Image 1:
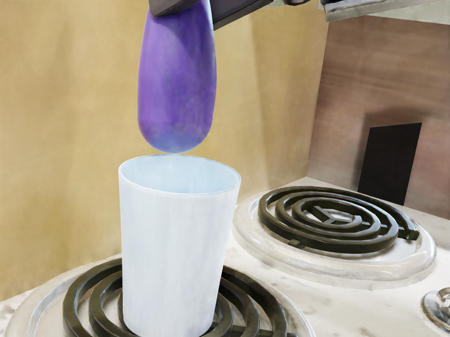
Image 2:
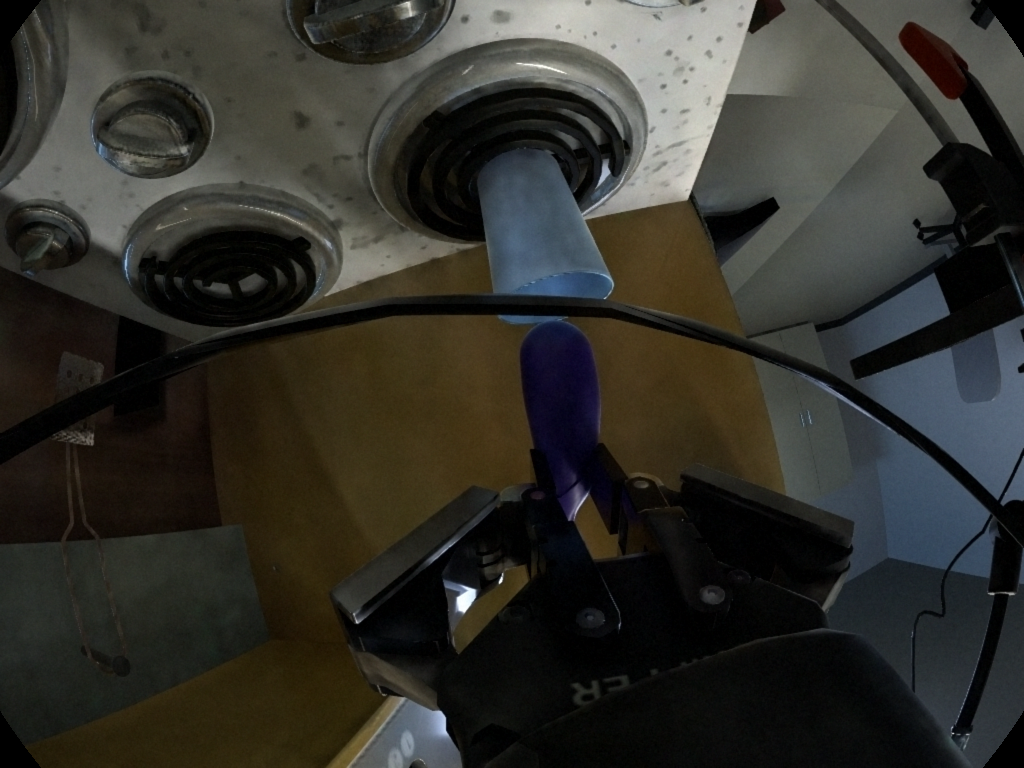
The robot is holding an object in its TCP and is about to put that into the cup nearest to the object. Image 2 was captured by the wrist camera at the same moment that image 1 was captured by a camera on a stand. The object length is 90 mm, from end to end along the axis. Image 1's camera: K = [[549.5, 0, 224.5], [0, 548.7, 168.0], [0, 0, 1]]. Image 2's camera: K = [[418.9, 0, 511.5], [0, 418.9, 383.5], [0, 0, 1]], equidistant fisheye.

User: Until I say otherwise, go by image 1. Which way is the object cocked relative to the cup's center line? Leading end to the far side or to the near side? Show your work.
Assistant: If it were straight, the object would be seen about 73° from end-on
It's seen about 85° from end-on
Its tail end leans 85 - 73 = 12° to the far side, so its leading end points to the near side
Answer: near side
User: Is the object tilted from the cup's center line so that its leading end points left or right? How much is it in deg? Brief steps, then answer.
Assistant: Leading end at (173, 153)
50 mm back along its center line: (177, 28)
If it were straight, that would be at (183, 27)
The difference has a component of 6.5 px left
At about 2.6 px/mm, that's 6.5 / 2.6 = 2.5 mm
Its tail end leans asin(2.5 / 50) = 3° that way, so its leading end points right
Answer: 3° right
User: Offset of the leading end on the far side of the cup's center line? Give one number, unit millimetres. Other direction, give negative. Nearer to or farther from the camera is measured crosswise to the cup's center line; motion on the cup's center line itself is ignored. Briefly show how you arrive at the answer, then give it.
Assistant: Image 1: leading end at (173, 153), cup at (180, 172)
Image 2: leading end at (550, 320), cup at (555, 300)
Let g be the gap along the axis, d the offset away from image 1's camera, and s the offset to the right in image 1
s ≈ -3.6 mm
In image 1 it looks 7.2 mm out along the axis: 0.95 g + 0.32 d = 7.2
In image 2 it looks -4.2 mm across the axis (right is positive): -0.81 d - 0.59 s = -4.2
Solving: g = 4.9 mm, d = 7.8 mm
Answer: 7.8
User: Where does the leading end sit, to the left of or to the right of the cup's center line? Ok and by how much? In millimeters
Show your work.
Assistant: Leading end at (173, 153), cup at (180, 172)
Gap along the axis ≈ 5.0 mm
Pushed straight in, it lands at (172, 165)
Its miss has a component of 9.0 px left
Scale that way ≈ 2.5 px/mm
Offset = 9.0 / 2.5 = 3.6 mm
Answer: 3.6 mm left
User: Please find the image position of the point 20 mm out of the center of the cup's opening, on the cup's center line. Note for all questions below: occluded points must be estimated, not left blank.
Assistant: (184, 123)
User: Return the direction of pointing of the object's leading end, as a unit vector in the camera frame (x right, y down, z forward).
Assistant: [-0.04, 0.99, 0.11]
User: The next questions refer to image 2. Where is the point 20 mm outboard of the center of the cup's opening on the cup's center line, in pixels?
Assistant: (568, 347)
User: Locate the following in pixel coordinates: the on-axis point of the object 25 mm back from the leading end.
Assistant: (558, 380)
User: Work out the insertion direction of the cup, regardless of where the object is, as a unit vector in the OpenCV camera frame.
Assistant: [-0.22, -0.95, 0.20]
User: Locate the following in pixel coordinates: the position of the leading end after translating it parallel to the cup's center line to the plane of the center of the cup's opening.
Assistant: (547, 309)
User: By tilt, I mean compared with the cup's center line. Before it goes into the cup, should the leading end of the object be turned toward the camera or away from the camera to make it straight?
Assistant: away
